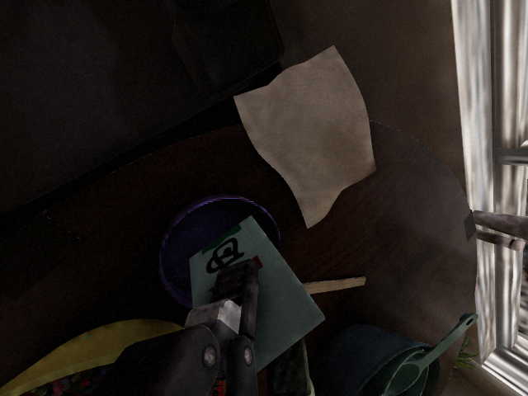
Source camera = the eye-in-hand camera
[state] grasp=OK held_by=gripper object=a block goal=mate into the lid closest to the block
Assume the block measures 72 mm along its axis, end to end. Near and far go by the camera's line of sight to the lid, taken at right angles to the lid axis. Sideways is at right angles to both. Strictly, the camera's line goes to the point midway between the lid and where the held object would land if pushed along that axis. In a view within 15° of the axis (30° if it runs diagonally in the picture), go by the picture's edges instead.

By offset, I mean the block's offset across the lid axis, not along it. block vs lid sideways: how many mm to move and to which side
7.3 mm, left
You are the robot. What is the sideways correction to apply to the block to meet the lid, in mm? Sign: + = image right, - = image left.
-7.3 mm
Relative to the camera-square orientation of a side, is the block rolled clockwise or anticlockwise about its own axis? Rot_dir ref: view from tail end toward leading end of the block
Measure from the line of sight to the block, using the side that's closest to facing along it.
Anticlockwise
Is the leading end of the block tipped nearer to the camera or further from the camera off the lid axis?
Nearer
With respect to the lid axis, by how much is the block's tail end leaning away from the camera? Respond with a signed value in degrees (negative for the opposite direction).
+4
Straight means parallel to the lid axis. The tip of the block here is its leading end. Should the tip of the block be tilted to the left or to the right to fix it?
The tip should be tilted to the left.
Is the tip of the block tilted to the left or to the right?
The tip is tilted to the right.
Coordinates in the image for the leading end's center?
(239, 258)
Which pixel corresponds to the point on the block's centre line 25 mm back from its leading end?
(249, 281)
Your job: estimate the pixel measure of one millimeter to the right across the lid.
1.4
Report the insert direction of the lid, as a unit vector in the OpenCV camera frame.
[-0.41, -0.22, 0.88]
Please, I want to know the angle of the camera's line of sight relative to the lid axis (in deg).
31
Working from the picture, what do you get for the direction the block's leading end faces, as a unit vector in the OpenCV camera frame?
[-0.34, -0.33, 0.88]
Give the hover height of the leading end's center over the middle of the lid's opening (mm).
10.3
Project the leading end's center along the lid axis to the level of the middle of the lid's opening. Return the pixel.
(235, 252)
